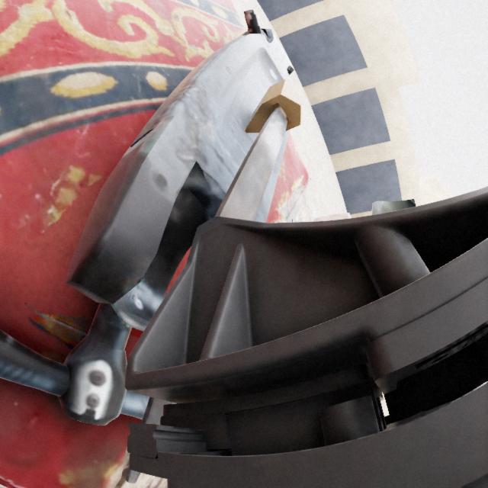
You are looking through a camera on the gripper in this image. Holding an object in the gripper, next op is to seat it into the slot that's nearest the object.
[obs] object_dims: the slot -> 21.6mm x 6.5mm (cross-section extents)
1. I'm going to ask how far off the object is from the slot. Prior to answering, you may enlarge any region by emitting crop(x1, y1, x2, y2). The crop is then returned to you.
crop(230, 60, 330, 160)
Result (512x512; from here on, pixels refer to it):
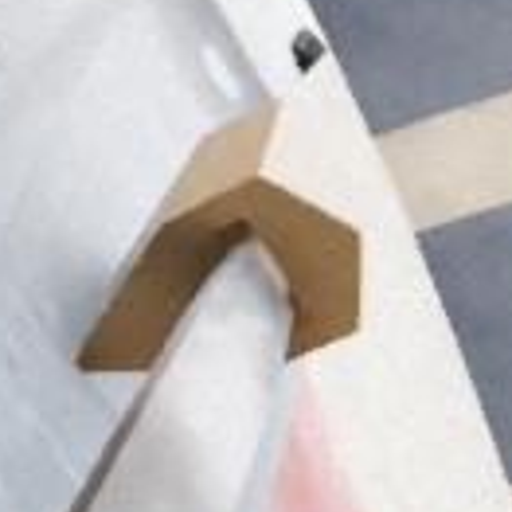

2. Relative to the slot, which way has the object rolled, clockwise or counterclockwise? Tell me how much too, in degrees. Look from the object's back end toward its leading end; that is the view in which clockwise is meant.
clockwise, 0.2°

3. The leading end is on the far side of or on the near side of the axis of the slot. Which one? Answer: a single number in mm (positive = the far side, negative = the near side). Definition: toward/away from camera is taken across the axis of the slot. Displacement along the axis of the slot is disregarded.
-0.2

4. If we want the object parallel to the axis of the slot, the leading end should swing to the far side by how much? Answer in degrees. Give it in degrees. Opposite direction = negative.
4.1

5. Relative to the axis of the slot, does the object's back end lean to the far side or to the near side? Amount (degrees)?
far side, 4.1°

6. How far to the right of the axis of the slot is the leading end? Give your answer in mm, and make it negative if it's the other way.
0.5
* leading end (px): (265, 279)
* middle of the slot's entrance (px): (262, 277)
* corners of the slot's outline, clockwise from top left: (209, 233), (244, 215), (313, 321), (279, 336)
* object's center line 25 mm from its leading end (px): (230, 354)
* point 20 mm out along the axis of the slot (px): (248, 330)
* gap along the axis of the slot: 0.9 mm
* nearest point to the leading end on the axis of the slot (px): (261, 279)
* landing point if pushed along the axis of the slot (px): (265, 277)
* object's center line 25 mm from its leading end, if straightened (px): (247, 348)
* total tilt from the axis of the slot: 6.4°
